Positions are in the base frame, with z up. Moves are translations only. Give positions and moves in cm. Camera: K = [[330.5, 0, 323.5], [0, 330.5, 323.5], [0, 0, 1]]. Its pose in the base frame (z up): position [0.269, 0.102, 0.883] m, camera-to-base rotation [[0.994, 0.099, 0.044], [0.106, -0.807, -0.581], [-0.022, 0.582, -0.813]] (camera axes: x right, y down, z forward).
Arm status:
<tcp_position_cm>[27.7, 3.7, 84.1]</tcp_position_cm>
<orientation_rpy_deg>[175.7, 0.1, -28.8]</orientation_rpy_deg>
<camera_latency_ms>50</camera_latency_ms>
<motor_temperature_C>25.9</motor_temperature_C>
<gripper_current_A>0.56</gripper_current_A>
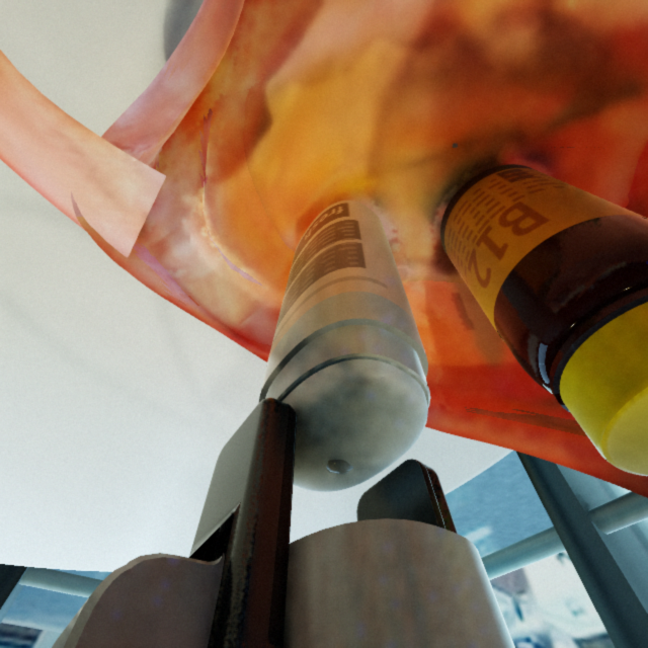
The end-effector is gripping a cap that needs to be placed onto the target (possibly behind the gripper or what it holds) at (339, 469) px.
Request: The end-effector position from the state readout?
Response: [27.7, 3.7, 84.1]

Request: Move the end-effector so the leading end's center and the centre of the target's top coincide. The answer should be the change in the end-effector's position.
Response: [-0.1, 0.5, -1.7]

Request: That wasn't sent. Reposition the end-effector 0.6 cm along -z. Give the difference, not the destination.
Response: [0.0, 0.0, -0.6]
